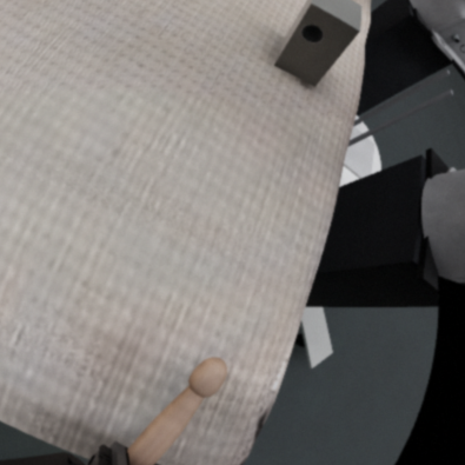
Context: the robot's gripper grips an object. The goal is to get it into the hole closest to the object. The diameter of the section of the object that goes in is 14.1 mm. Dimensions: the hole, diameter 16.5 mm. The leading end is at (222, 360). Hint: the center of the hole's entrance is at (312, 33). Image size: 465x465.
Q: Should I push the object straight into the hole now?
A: No. Swing the object's back end 17° right and 11° toward the camera, pivoting on its leading end. Move the object 7.3 mm left and 6.5 mm away from the camera. Then guide it straight in.
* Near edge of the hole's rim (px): (314, 25)
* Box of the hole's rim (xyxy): [301, 25, 322, 42]
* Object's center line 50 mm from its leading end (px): (156, 439)
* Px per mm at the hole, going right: 1.3
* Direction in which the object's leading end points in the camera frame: [0.59, -0.80, -0.01]
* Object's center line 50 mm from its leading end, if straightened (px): (181, 462)
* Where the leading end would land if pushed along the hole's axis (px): (323, 30)
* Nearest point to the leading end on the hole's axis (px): (206, 354)
